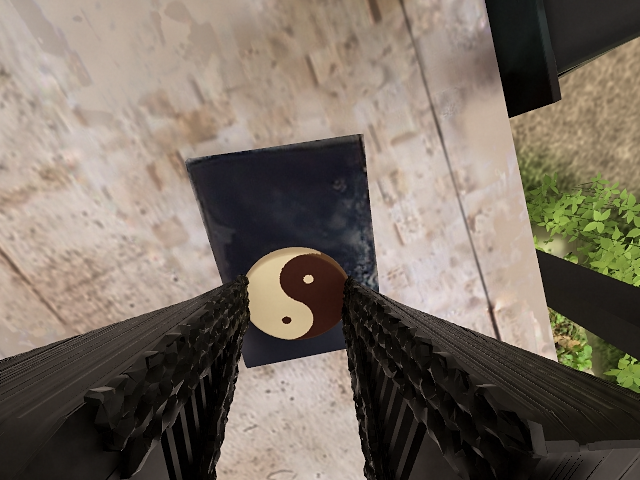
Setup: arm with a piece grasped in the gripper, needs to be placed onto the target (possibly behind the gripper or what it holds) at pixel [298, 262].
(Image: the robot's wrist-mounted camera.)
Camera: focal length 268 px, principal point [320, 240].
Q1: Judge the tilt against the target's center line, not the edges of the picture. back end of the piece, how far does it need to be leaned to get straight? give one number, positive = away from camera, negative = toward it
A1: -7°
